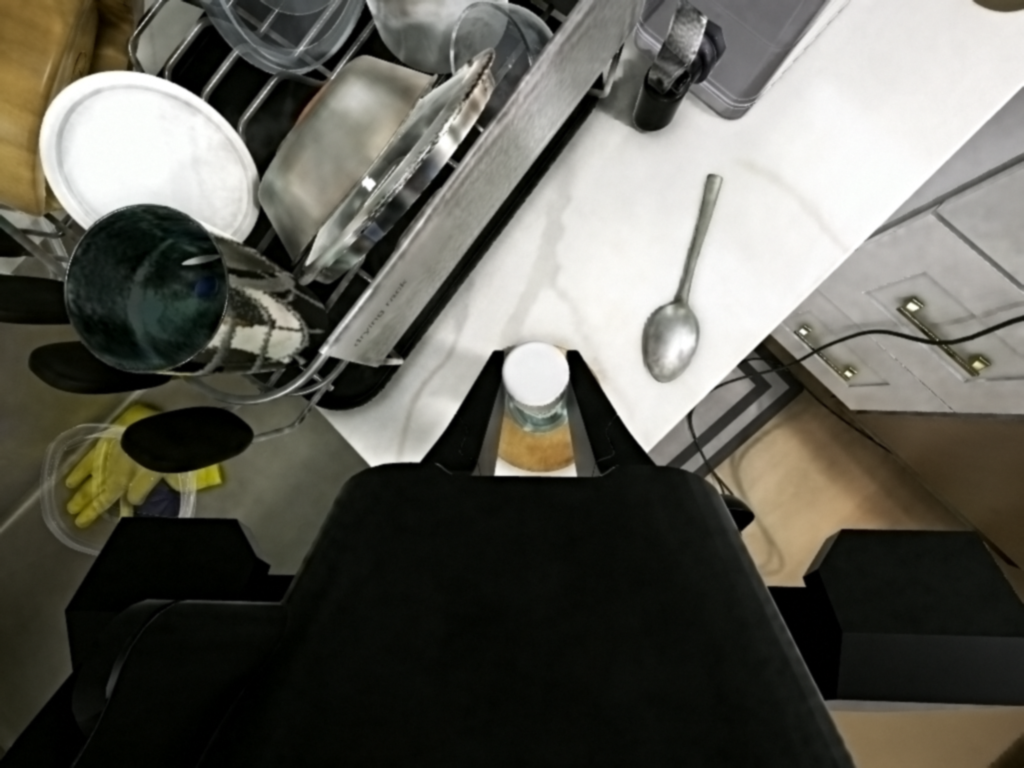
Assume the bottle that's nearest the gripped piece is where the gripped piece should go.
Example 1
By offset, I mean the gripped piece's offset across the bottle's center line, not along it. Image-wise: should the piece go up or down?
Down
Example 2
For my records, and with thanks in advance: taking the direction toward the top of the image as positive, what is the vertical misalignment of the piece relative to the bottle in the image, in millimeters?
+4.9 mm
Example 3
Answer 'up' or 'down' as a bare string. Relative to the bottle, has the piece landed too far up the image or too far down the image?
up
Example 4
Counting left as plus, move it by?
-1.1 mm
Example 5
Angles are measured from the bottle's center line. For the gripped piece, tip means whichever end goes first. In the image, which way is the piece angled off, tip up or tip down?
Tip down
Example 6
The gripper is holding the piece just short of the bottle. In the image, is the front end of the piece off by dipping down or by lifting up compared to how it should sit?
down
